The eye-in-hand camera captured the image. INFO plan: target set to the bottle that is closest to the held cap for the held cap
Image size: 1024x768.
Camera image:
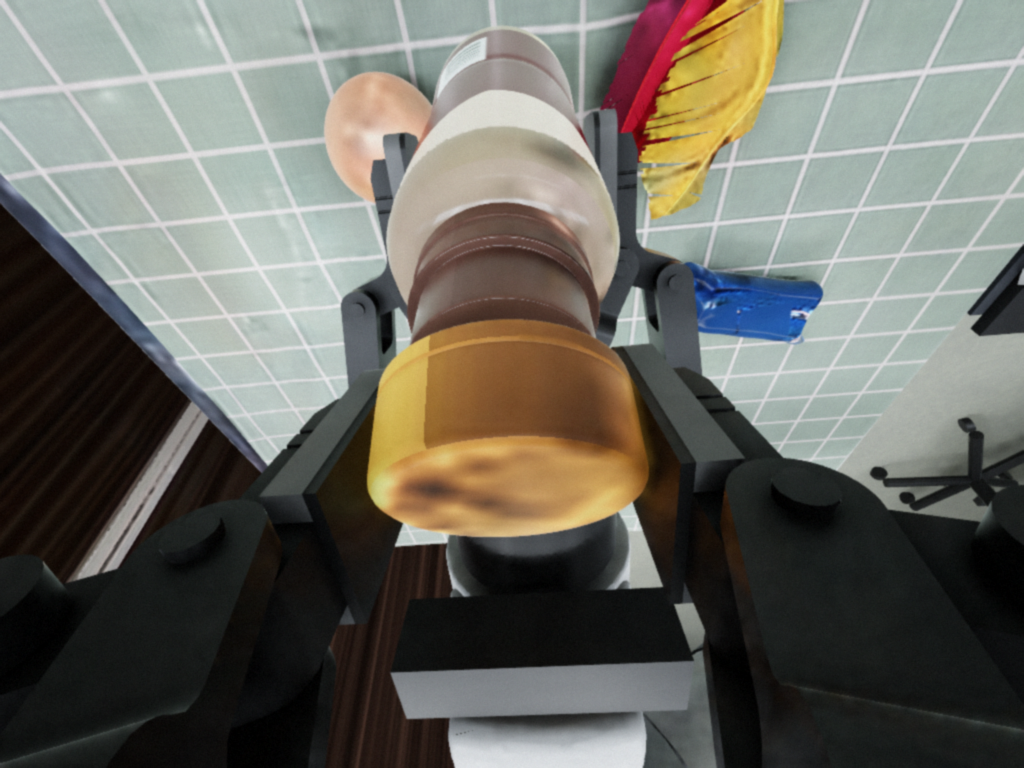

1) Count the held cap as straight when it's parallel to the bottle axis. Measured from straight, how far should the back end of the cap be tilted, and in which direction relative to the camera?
9°, toward the camera
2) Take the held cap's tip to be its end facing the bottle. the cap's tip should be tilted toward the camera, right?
no
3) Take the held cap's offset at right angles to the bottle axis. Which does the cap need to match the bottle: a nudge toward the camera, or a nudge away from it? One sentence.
It needs a nudge away from the camera.
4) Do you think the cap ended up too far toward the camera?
Yes
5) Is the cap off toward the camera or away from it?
toward
